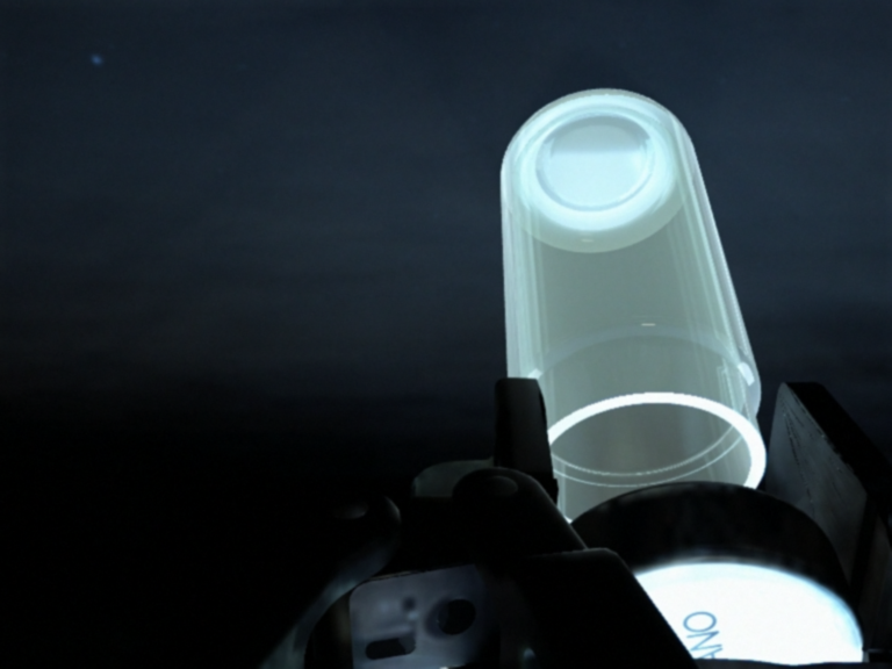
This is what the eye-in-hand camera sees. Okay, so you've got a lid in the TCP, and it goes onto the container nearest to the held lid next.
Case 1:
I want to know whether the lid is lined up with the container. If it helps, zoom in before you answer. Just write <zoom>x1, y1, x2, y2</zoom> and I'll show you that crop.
<zoom>372, 149, 892, 669</zoom>
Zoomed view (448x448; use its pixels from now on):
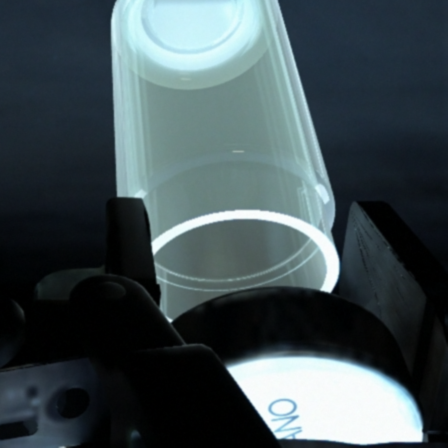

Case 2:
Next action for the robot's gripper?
Tilt the lid's rear end 8.8° to the far side, pivoting on its leading end. Move the lid 3 mm left. Then push it straight on.

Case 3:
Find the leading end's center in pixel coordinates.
(266, 380)

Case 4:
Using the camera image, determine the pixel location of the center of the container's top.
(234, 279)

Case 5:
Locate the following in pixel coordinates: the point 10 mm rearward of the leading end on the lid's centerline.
(276, 429)

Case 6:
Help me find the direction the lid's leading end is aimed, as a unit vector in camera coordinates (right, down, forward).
[0.03, -0.57, 0.82]

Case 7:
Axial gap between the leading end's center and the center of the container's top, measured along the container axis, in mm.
22 mm

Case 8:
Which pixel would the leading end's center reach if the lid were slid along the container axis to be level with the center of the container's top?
(249, 277)

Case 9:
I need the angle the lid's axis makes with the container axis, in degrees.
9.0°
